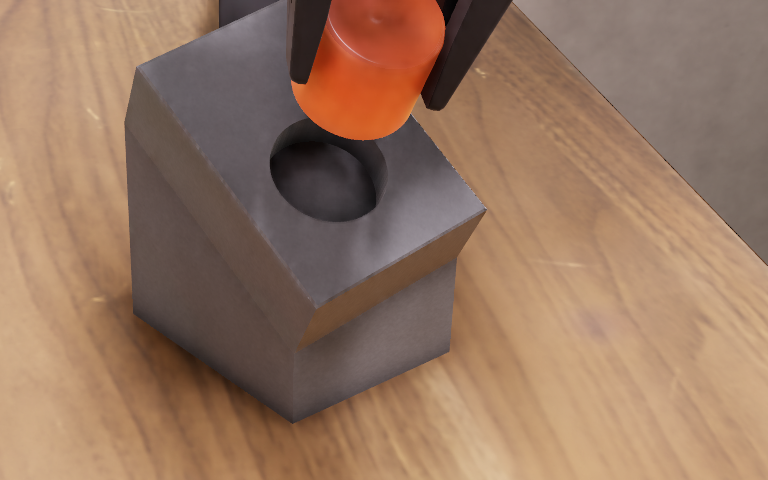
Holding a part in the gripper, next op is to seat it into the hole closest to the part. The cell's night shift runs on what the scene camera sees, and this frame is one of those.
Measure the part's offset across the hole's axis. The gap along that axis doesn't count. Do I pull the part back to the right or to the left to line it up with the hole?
right
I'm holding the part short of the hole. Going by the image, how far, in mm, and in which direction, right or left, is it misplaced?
2 mm, left
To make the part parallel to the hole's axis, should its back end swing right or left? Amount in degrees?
0 degrees
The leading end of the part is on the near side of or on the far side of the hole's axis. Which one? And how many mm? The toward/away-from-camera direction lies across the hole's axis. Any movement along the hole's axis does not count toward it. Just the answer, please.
1 mm to the near side
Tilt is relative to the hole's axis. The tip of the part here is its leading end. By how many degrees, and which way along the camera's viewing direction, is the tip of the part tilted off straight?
2° toward the camera
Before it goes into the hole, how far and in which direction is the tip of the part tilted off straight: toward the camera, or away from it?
2° toward the camera
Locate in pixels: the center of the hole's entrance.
(329, 168)
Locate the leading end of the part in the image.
(352, 86)
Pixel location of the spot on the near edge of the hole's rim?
(308, 216)
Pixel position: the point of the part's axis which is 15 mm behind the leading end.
(371, 45)
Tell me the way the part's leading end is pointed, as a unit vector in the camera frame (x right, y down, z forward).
[-0.27, 0.48, 0.83]
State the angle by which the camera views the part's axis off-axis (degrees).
38
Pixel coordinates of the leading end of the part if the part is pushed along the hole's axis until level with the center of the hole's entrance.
(318, 167)
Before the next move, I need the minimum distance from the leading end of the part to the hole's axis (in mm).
3
